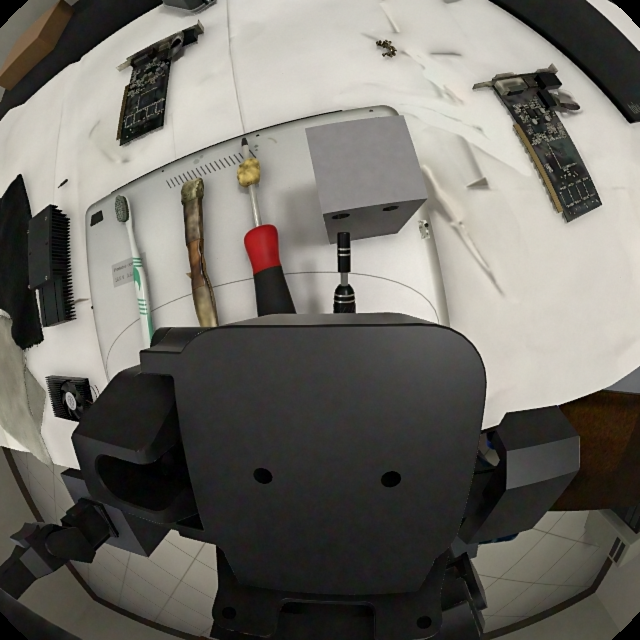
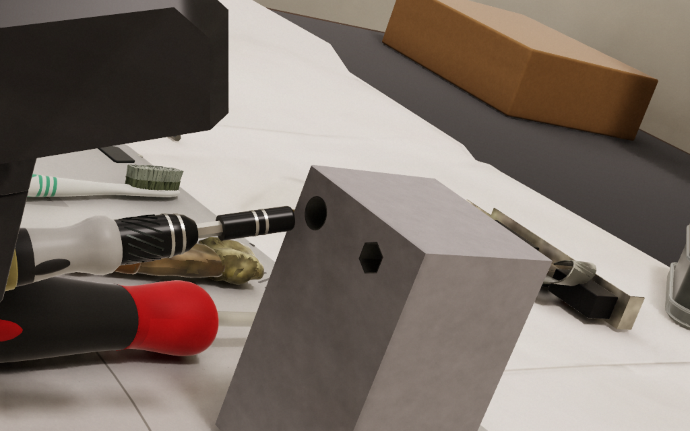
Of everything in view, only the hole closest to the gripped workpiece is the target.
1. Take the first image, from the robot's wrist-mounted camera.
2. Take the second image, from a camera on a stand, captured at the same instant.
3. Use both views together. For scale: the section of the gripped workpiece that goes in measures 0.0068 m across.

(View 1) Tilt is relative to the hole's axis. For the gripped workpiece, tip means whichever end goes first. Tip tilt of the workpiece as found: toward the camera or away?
As found, the tip is tilted 17° toward the camera.
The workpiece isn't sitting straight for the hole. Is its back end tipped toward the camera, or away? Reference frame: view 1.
Away
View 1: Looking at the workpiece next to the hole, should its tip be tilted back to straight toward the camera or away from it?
Its tip should be tilted back away from the camera.
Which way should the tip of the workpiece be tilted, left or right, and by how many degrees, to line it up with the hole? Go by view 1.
Left, 10 degrees
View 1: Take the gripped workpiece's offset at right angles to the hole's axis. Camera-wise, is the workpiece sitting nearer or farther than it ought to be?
farther
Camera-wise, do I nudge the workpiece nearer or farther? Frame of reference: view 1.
nearer
